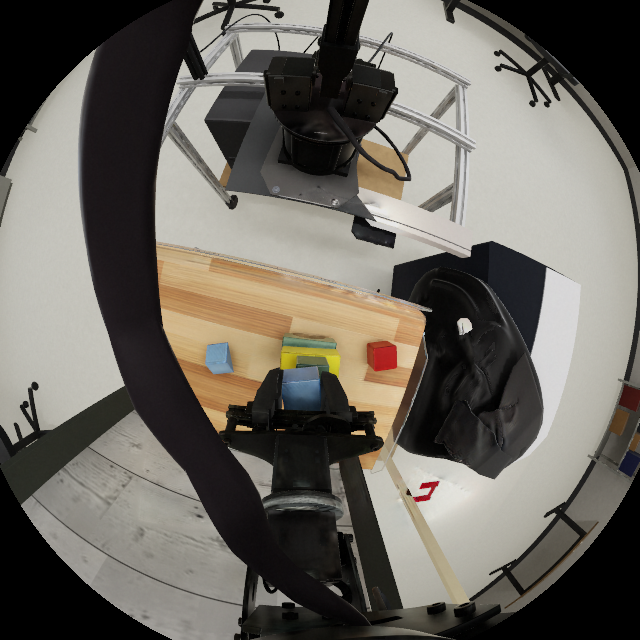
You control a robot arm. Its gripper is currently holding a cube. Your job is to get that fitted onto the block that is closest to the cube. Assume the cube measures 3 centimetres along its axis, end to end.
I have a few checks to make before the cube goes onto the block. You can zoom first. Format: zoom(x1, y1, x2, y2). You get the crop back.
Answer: zoom(250, 330, 350, 430)
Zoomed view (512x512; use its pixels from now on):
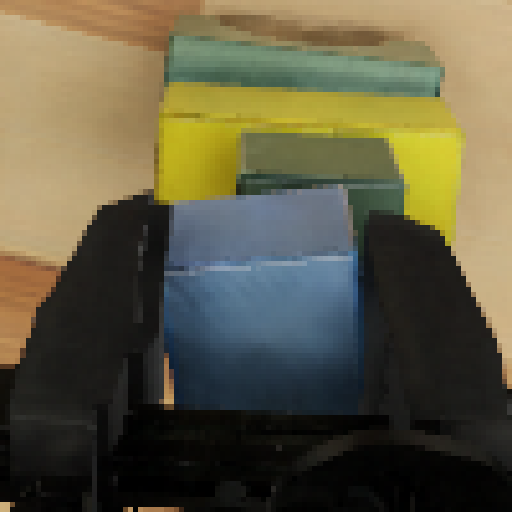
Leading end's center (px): (265, 272)
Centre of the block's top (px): (317, 258)
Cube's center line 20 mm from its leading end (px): (266, 321)
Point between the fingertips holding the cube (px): (264, 265)
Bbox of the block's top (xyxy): [227, 172, 409, 339]
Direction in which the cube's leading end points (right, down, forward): [-0.08, -0.13, 0.99]
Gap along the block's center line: 6 mm
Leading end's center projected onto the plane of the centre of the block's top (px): (264, 259)

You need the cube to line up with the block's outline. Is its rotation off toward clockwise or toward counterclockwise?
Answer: It's off toward counterclockwise.

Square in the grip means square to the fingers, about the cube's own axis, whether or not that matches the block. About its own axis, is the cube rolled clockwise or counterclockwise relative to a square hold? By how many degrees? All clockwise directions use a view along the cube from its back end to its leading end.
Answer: 8.8° counterclockwise

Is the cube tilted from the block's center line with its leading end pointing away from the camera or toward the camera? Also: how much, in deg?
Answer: 1.0° toward
